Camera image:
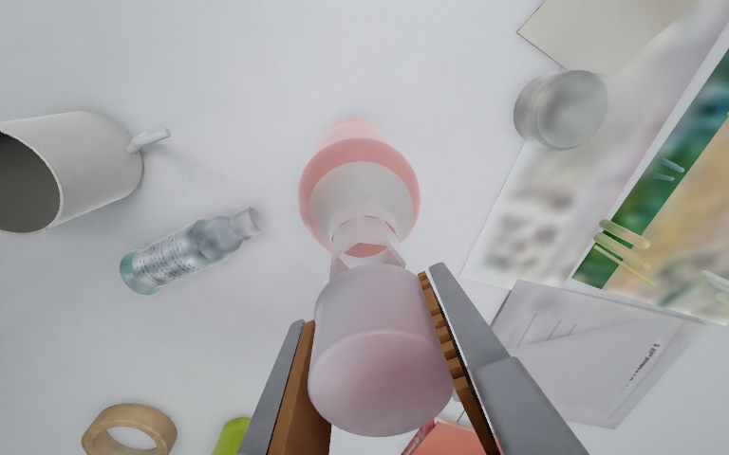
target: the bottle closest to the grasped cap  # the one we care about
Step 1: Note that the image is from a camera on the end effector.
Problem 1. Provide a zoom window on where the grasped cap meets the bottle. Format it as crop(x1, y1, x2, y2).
crop(280, 210, 510, 440)
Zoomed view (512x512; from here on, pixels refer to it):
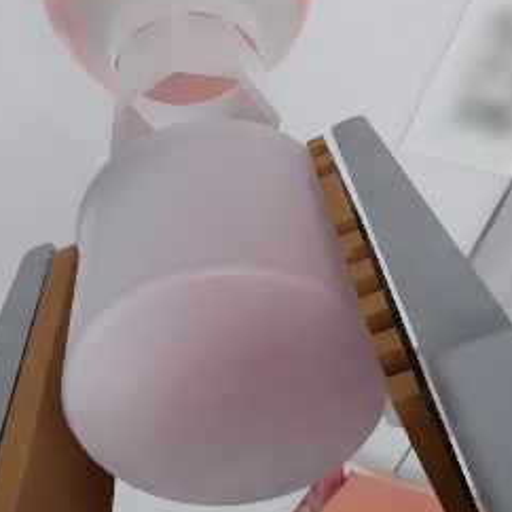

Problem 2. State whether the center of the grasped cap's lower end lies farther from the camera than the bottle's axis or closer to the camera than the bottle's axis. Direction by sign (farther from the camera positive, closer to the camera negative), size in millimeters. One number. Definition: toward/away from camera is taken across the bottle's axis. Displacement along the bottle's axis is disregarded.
1.9

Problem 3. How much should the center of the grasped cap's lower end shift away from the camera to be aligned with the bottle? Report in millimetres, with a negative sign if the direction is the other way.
-1.9

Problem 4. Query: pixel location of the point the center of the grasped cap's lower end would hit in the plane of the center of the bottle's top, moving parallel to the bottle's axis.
[202, 150]

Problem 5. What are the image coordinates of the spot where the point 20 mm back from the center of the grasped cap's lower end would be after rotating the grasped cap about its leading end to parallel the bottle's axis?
[228, 377]

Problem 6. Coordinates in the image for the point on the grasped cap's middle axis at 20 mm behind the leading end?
[226, 379]

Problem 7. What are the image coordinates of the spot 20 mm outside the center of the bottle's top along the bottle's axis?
[204, 230]

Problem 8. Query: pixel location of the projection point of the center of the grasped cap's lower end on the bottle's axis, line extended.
[203, 225]

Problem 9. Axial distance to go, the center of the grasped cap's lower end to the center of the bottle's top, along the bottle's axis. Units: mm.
19.0 mm

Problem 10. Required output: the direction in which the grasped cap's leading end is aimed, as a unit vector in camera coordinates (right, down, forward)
[-0.03, -0.40, 0.92]

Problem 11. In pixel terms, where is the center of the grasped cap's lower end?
[212, 237]

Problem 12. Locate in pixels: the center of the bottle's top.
[194, 139]
